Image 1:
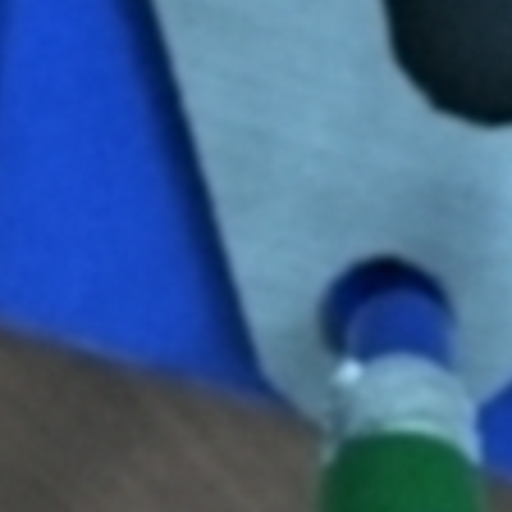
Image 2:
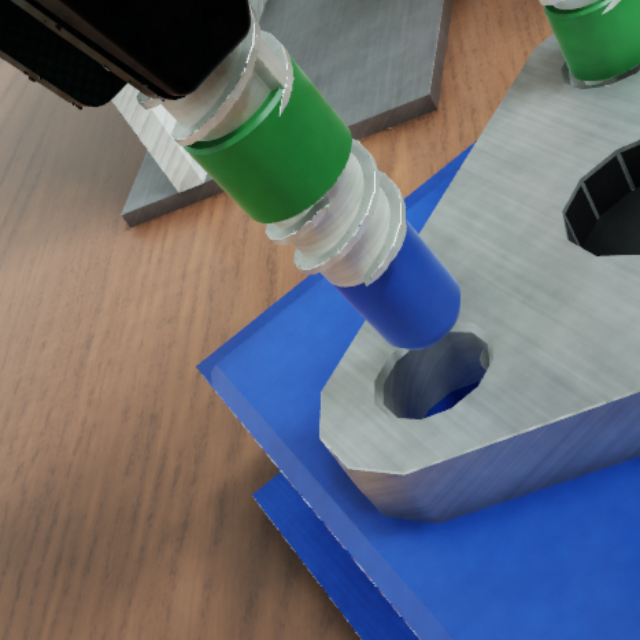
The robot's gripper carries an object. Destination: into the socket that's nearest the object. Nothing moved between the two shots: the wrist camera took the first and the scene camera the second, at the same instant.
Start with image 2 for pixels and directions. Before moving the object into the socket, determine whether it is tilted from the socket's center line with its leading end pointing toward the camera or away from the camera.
away
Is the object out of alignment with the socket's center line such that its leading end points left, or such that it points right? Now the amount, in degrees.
right, 7.5°
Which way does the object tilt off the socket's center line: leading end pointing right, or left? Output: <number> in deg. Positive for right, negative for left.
7.5
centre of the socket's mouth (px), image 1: [386, 320]
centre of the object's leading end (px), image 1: [401, 324]
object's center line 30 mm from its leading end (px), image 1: [400, 445]
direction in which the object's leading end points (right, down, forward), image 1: [-0.02, -0.58, 0.81]
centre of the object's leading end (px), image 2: [428, 319]
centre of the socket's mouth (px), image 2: [432, 370]
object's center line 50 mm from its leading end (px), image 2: [253, 121]
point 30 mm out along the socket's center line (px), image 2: [353, 246]
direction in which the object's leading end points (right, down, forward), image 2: [0.54, 0.50, 0.68]
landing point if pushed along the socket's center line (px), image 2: [453, 359]
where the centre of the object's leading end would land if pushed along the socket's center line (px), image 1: [401, 301]
